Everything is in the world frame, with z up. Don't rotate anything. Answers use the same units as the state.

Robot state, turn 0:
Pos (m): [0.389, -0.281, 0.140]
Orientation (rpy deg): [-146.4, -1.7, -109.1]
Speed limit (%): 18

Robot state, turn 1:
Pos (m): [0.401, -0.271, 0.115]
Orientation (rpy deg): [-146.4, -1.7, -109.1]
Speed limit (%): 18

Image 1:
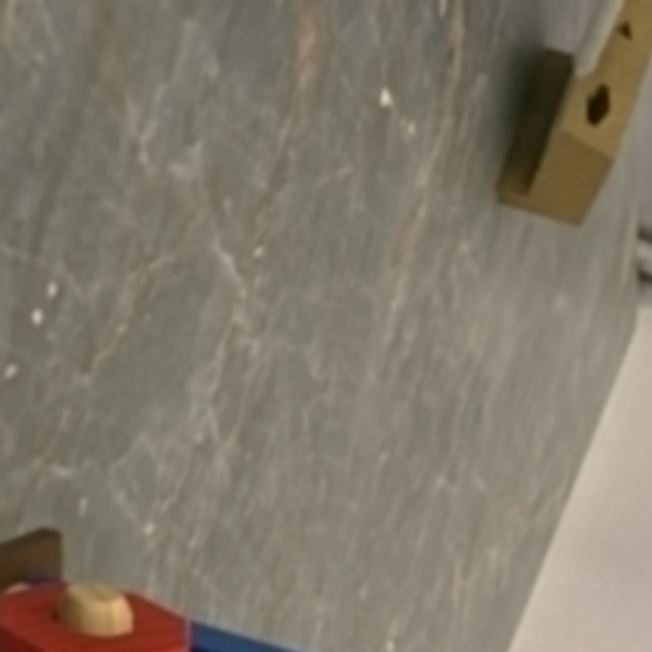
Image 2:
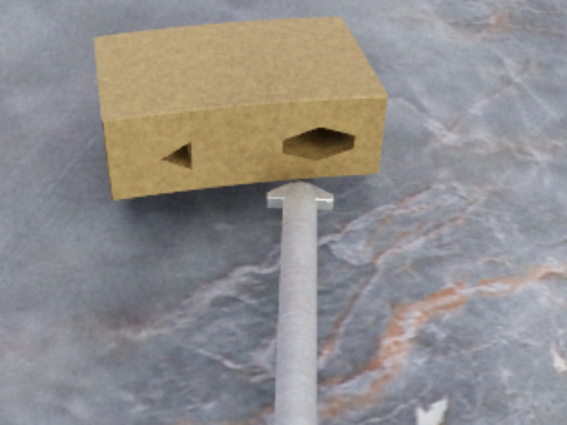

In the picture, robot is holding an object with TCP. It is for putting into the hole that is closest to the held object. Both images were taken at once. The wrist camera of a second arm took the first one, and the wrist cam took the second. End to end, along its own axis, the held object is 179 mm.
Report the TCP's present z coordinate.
0.115
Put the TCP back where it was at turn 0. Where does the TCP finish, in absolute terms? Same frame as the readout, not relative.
[0.389, -0.281, 0.140]
